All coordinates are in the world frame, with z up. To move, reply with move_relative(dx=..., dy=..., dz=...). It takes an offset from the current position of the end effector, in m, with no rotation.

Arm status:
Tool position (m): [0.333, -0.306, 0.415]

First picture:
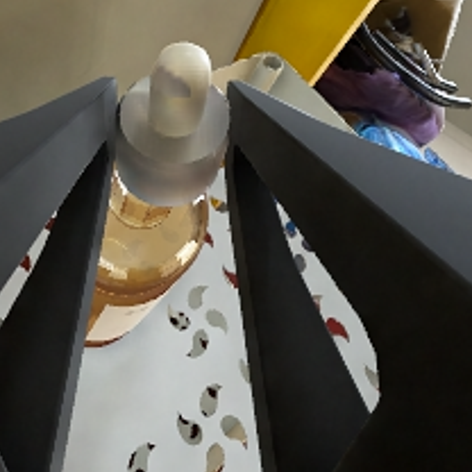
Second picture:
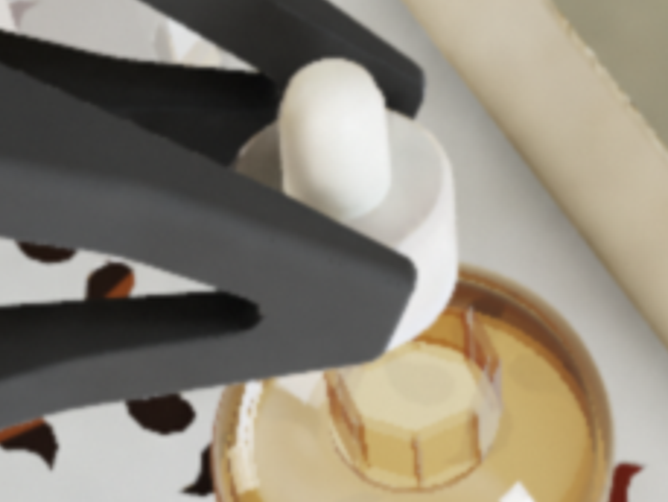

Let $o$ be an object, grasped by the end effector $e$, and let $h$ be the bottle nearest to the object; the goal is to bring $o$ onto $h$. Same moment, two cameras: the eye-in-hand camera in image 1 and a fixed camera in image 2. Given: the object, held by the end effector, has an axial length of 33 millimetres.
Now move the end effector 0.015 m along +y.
move_relative(dx=0.000, dy=0.015, dz=0.000)

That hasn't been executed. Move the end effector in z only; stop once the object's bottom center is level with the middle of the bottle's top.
move_relative(dx=0.000, dy=0.000, dz=-0.022)
